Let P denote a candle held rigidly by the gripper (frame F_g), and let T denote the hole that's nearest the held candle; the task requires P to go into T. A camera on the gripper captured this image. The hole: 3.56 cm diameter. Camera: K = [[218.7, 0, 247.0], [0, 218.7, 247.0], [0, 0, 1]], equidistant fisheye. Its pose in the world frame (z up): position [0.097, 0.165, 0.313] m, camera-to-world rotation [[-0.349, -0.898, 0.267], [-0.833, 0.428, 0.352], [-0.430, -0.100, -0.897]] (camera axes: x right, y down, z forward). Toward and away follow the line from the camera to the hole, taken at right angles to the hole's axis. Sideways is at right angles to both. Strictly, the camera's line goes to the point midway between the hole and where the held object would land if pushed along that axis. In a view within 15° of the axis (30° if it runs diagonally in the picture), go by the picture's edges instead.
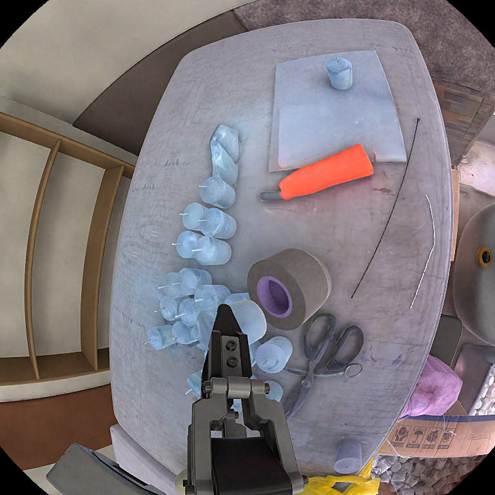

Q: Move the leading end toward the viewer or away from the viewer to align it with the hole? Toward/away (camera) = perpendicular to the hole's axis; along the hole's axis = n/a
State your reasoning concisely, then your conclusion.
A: Leading end at (252, 318), hole at (273, 297)
Gap along the axis ≈ 34.8 mm
Pushed straight in, it lands at (280, 300)
Its miss has a component of 4.5 px toward the viewer
Scale that way ≈ 0.71 px/mm
Offset = 4.5 / 0.71 = 6.3 mm
Answer: away
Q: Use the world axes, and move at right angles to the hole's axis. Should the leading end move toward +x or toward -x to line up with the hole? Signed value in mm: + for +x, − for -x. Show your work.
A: Move toward the bottom of the picture ≈ -5.5 mm, along [-0.98, -0.20, -0.07]
Move away from the viewer ≈ 6.3 mm, along [-0.14, 0.84, -0.52]
x: -5.5 × -0.98 + 6.3 × -0.14 = 4.5 mm
Answer: 4.5
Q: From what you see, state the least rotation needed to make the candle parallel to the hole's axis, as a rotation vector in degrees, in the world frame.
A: [-3, -7, 4]
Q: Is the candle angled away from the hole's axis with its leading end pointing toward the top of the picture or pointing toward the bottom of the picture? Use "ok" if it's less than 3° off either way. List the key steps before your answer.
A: Leading end at (252, 318)
50 mm back along its center line: (197, 341)
If it were straight, that would be at (200, 350)
The difference has a component of 9.9 px toward the top of the picture
At about 1.46 px/mm, that's 9.9 / 1.46 = 6.8 mm
Its back end leans asin(6.8 / 50) = 8° that way, so its leading end points toward the bottom of the picture
Answer: down
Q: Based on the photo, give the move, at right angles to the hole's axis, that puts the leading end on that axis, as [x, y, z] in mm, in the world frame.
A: [4.6, 6.4, -2.9]
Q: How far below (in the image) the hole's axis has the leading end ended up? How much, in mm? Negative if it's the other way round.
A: 5.5
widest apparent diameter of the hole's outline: 39 px
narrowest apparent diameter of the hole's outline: 25 px
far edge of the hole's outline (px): (263, 304)
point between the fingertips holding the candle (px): (220, 320)
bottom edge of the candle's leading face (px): (262, 337)
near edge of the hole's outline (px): (284, 290)
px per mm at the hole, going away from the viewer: 0.7
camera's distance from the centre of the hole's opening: 20.2 cm
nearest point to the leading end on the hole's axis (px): (245, 315)
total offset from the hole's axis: 8.4 mm
